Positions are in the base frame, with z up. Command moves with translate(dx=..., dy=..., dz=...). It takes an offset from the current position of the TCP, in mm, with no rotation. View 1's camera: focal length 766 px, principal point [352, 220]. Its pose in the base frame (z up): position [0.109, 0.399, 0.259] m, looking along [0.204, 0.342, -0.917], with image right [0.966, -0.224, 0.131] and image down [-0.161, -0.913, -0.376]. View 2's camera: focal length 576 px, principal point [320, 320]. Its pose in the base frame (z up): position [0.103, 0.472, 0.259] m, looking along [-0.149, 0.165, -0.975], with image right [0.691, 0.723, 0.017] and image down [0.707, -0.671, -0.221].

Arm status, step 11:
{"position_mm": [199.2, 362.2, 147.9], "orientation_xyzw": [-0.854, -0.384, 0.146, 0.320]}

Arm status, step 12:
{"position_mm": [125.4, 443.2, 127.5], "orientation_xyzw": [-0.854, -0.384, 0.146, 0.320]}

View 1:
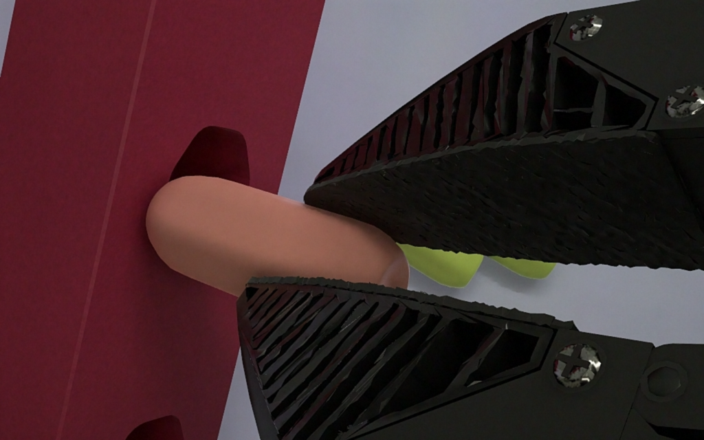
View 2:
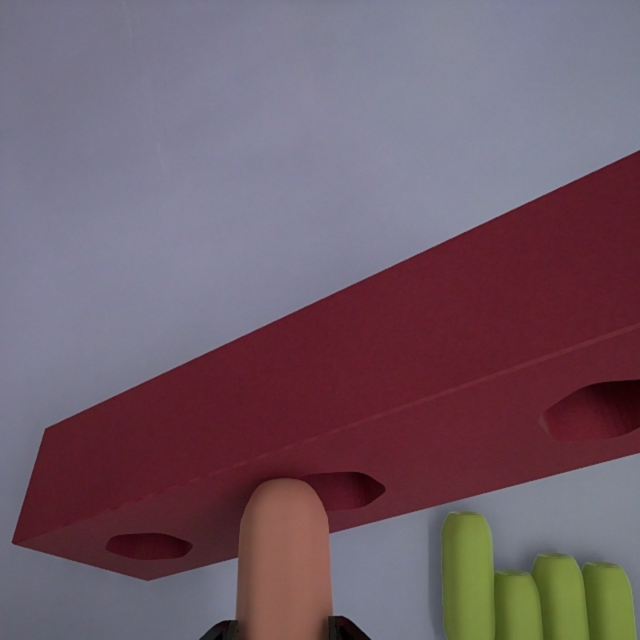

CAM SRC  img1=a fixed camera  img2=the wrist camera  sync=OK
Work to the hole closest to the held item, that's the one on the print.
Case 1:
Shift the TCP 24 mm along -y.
translate(dx=0.0, dy=-24.0, dz=0.0)

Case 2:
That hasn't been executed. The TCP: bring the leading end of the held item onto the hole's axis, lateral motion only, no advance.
translate(dx=10.4, dy=7.2, dz=-5.9)

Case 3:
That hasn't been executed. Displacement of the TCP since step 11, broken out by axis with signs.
[-73.8, 81.0, -20.4]
